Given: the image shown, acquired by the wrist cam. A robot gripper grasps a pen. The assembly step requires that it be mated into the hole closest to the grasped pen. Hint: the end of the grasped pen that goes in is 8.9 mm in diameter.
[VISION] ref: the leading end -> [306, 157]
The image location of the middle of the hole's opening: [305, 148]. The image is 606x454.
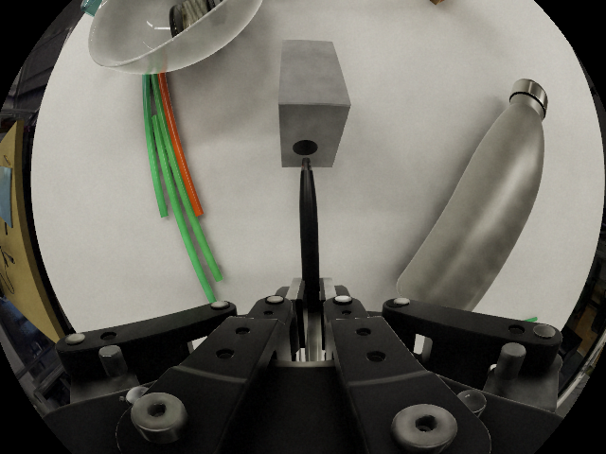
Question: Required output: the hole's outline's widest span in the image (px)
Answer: 25 px

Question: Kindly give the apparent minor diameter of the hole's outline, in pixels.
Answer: 15 px

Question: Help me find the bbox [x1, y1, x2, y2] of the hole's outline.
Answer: [292, 140, 317, 155]

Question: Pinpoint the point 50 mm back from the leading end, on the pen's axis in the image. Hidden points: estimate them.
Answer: [310, 259]

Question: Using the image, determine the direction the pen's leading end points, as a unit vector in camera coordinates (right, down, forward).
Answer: [-0.04, -1.00, -0.06]

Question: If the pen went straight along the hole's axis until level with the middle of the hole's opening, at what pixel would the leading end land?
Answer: [305, 152]

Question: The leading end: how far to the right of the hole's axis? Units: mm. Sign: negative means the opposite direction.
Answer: 0

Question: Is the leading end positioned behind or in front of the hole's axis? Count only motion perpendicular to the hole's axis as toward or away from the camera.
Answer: behind

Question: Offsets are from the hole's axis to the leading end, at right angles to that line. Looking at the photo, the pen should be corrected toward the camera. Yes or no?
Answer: Yes

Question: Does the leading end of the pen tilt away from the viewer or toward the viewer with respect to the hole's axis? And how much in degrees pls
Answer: toward, 21.3 degrees

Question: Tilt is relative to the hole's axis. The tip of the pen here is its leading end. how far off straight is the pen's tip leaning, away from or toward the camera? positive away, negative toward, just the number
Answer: -21.3°

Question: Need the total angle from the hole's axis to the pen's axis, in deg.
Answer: 21.3 degrees
